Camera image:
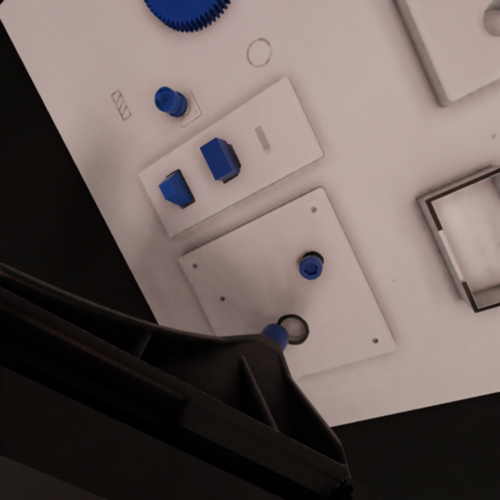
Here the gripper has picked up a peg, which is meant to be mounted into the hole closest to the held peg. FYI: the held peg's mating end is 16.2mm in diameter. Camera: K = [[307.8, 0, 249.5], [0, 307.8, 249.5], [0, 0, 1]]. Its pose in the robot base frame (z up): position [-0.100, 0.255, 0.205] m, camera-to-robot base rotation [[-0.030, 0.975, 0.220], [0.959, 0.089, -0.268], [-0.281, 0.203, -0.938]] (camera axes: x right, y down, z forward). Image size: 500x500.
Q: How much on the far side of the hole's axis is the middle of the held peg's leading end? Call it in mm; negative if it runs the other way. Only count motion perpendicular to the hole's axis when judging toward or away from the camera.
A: -6.0

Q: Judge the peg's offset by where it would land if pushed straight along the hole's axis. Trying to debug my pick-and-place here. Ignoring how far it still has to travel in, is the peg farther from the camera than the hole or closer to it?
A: Closer

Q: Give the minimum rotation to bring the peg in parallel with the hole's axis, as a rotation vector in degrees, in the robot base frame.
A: [-3, 4, 0]

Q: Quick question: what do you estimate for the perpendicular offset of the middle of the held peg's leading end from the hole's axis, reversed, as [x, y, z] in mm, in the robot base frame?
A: [8.0, 6.3, 0.0]

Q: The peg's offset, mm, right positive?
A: -8.2 mm

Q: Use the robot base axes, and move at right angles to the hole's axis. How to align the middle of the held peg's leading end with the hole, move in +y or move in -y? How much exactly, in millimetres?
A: +y, 6.3 mm

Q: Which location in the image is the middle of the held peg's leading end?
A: (275,336)

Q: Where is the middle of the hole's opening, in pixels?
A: (292,329)

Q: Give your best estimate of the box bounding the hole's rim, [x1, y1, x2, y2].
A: [280, 317, 305, 341]

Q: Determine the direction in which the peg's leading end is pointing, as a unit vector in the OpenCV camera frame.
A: [0.33, -0.12, 0.94]

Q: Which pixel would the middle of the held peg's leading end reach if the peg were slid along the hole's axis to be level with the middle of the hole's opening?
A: (283,317)
